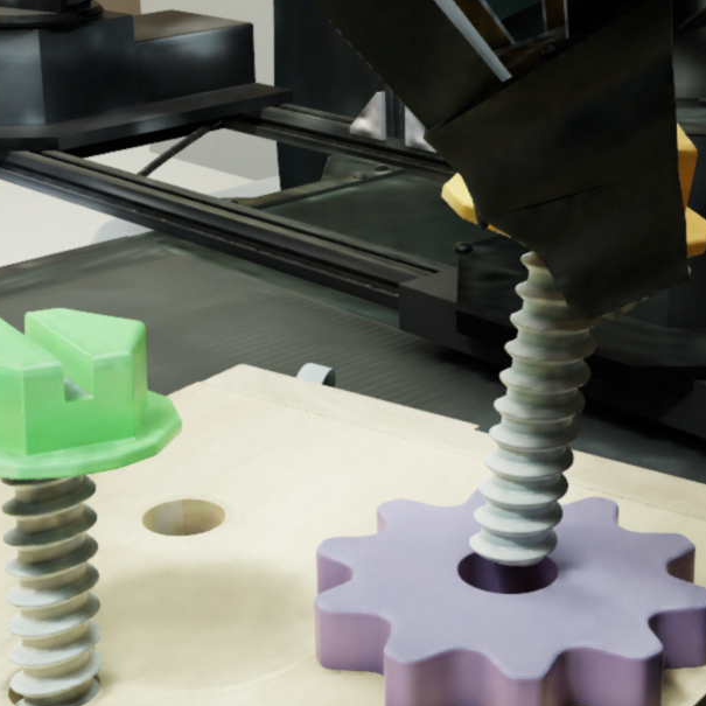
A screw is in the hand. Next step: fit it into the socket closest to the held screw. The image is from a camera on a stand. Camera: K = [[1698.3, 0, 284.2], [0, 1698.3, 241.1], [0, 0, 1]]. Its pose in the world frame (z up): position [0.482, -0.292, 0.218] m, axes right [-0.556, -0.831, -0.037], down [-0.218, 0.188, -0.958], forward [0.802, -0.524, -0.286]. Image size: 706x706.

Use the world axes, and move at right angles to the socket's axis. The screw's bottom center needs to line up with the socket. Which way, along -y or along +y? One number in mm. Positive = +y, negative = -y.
0
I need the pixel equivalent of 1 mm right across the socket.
7.5
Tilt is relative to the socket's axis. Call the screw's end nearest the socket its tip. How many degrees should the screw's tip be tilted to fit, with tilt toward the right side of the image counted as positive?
9.8°
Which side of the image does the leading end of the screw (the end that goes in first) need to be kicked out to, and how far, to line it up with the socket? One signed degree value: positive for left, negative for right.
-9.8°
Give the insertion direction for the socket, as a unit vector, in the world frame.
[0.00, 0.00, -1.00]
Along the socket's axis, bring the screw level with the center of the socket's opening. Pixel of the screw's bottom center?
(507, 568)
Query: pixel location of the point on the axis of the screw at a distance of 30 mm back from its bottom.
(547, 343)
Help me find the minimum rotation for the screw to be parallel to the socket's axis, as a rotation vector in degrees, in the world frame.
[-8, 5, 0]
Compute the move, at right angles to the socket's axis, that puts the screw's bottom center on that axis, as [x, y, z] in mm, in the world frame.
[-0.2, 0.2, 0.0]
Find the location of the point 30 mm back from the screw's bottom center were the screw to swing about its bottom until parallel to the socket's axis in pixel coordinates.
(507, 341)
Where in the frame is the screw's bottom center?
(507, 552)
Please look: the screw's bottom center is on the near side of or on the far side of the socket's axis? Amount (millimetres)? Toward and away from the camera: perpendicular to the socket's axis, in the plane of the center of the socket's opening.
0 mm
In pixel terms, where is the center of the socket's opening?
(507, 569)
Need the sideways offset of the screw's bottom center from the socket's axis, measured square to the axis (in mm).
0 mm
